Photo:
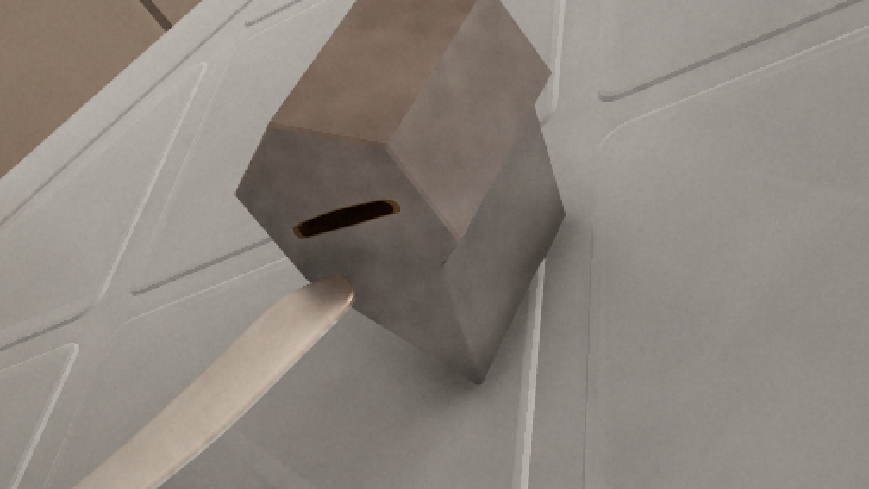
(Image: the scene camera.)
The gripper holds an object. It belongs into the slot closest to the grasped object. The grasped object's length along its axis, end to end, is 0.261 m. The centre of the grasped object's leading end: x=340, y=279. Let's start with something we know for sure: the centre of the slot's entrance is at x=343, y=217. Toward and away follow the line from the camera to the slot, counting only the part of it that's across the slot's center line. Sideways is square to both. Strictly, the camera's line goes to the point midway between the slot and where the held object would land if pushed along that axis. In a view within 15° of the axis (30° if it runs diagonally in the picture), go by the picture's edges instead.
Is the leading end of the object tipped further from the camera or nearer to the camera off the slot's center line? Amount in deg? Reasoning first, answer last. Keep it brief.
If it were straight, the object would be seen about 54° from end-on
It's seen about 63° from end-on
Its rear end leans 63 - 54 = 9° further from the camera, so its leading end points nearer to the camera
Final answer: nearer, 9 degrees
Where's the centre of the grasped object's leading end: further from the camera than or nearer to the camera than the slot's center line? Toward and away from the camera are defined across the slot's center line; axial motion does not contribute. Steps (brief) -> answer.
Leading end at x=340, y=279, slot at x=343, y=217
Gap along the axis ≈ 7.7 mm
Pushed straight in, it lands at x=364, y=238
Its miss has a component of 6.6 px further from the camera
Scale that way ≈ 4.65 px/mm
Offset = 6.6 / 4.65 = 1.4 mm
Final answer: further
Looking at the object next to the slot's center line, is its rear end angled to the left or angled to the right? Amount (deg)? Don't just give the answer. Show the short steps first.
Leading end at x=340, y=279
30 mm back along its center line: x=172, y=433
If it were straight, that would be at x=231, y=460
The difference has a component of 64.1 px to the left
At about 8.55 px/mm, that's 64.1 / 8.55 = 7.5 mm
Its rear end leans asin(7.5 / 30) = 14° that way, so its leading end points to the right
Final answer: left, 14 degrees
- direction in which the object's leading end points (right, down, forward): [0.62, -0.55, 0.56]
